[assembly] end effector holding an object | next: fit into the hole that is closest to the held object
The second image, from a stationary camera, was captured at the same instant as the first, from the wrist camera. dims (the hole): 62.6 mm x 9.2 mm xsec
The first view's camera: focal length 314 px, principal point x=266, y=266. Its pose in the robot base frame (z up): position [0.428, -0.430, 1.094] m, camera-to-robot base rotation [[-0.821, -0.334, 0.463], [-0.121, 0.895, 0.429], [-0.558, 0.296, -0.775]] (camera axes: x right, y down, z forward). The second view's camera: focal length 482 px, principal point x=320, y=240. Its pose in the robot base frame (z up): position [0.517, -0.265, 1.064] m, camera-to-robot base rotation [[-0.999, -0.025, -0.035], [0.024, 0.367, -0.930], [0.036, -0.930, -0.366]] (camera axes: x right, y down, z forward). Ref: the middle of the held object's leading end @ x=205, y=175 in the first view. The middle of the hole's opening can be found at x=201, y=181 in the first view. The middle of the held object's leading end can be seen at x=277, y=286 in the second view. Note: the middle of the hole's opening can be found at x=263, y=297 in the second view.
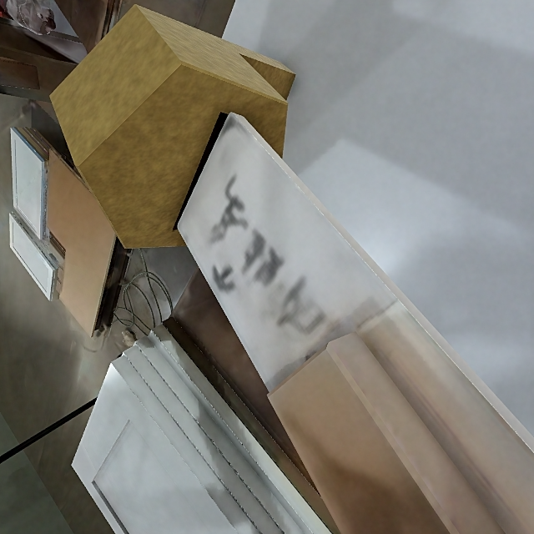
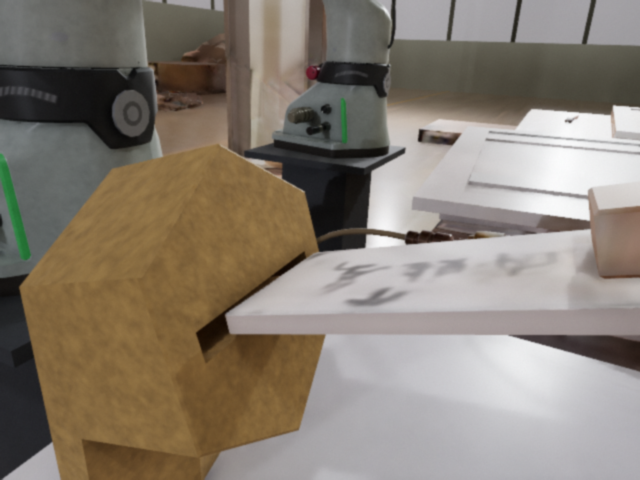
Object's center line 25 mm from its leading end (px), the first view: x=231, y=214
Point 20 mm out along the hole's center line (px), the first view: x=221, y=211
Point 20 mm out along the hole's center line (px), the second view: x=318, y=295
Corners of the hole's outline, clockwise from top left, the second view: x=195, y=332, x=304, y=250, x=310, y=273, x=205, y=364
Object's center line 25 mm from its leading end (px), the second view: x=348, y=283
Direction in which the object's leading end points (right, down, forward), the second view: [-0.88, 0.08, 0.46]
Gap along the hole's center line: 3 mm
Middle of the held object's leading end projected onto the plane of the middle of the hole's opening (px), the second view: x=269, y=287
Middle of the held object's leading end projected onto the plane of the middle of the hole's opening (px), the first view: x=202, y=171
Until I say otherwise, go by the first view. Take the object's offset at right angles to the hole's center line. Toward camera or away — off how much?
4 mm toward the camera.
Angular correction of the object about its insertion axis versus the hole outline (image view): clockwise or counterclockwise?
counterclockwise
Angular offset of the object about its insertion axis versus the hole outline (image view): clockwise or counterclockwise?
clockwise
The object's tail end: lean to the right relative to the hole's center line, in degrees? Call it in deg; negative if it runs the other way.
1
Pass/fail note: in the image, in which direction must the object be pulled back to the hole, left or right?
Left
